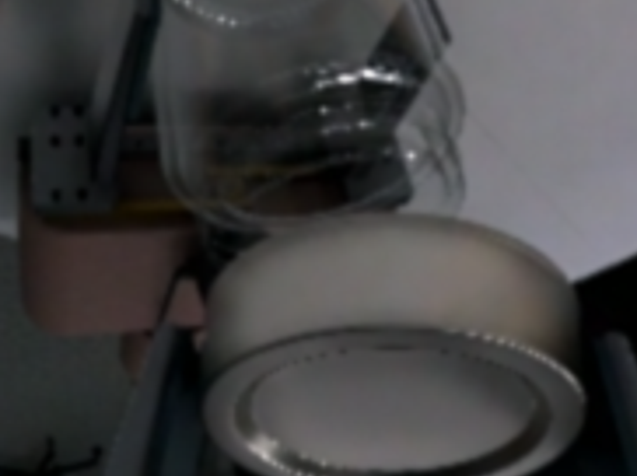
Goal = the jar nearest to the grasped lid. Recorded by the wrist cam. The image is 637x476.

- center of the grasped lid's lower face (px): [392, 339]
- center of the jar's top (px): [338, 229]
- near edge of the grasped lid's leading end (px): [377, 209]
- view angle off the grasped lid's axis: 57 degrees
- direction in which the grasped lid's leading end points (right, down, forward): [-0.02, -0.78, 0.63]
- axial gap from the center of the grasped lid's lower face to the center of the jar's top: 31.8 mm
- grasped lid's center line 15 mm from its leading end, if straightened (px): [413, 412]
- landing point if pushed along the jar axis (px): [353, 200]
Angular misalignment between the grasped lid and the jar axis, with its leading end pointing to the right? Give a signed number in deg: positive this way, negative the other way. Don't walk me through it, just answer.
+13
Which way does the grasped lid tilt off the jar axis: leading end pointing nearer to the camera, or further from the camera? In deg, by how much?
further, 18 degrees
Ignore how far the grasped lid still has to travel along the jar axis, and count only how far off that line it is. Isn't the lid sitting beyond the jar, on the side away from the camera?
No
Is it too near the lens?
Yes
